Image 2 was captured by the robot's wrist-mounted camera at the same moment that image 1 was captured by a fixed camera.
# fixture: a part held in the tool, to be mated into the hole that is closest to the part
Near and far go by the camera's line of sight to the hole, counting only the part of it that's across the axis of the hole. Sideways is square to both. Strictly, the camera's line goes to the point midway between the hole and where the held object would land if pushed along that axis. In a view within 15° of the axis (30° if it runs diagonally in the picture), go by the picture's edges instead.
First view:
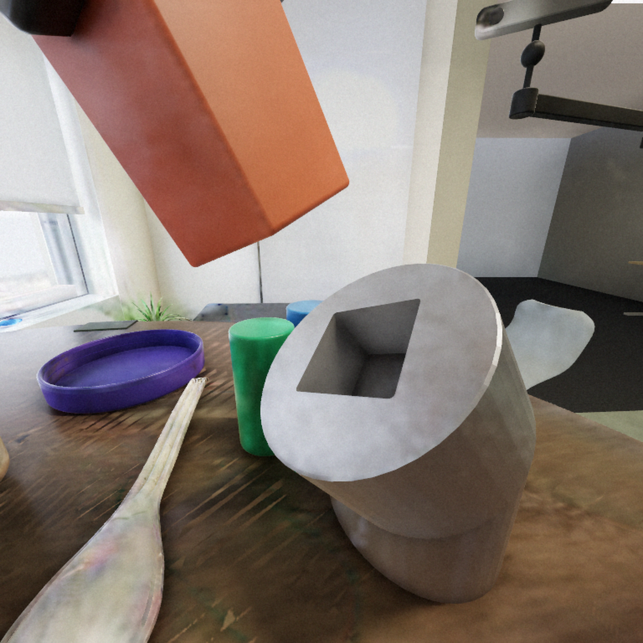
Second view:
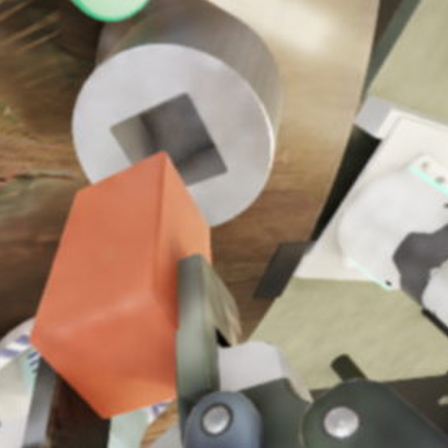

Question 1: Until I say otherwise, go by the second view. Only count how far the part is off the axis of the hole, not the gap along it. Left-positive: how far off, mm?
-1 mm

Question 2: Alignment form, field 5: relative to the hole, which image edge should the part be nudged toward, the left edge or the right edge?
Left edge

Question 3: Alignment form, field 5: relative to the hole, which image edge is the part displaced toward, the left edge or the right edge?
Right edge

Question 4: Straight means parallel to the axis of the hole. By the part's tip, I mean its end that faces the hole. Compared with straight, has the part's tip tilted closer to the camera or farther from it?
Farther from the camera.

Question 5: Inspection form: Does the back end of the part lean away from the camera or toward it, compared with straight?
The back end leans 7.6° toward the camera.

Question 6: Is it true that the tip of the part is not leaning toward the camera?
Yes

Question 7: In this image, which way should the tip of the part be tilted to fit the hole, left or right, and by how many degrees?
Right, 9.2 degrees

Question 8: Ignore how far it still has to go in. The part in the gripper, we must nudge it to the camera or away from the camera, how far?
Away from the camera, 3 mm.

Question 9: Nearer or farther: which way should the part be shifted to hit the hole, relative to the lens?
Farther

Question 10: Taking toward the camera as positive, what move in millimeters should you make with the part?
-3 mm
